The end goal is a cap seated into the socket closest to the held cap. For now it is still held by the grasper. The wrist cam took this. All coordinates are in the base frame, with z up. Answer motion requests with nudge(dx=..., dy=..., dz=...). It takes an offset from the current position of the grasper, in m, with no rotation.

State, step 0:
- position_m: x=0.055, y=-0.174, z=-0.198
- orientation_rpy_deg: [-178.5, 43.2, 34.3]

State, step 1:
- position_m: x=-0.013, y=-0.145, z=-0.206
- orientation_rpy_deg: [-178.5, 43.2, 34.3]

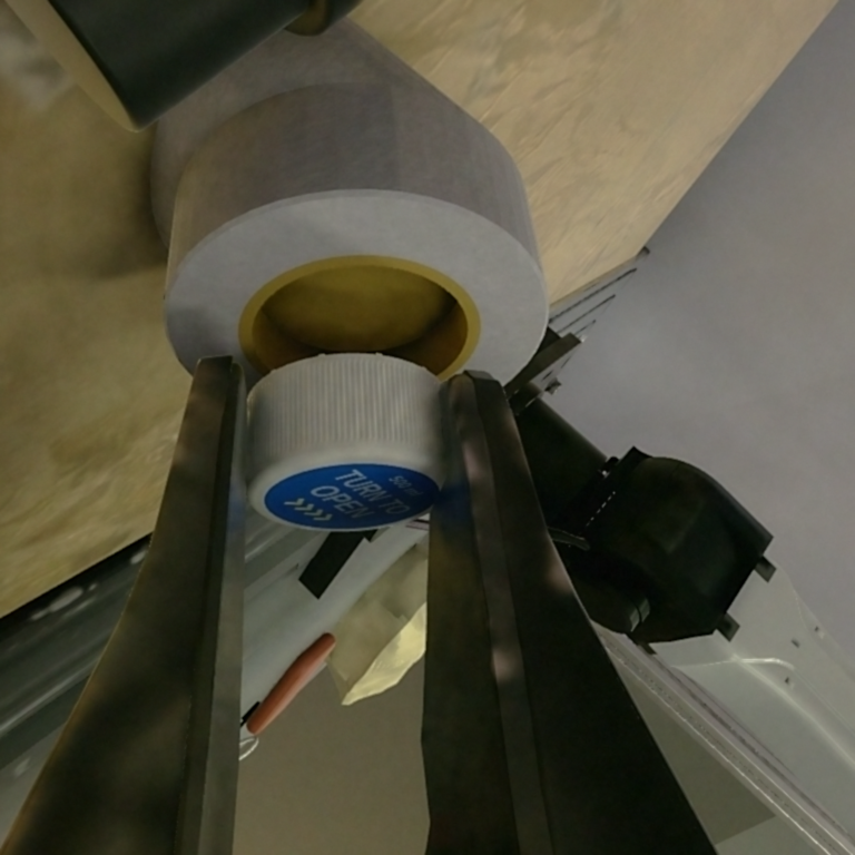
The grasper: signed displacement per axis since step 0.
x=-0.068, y=0.029, z=-0.008
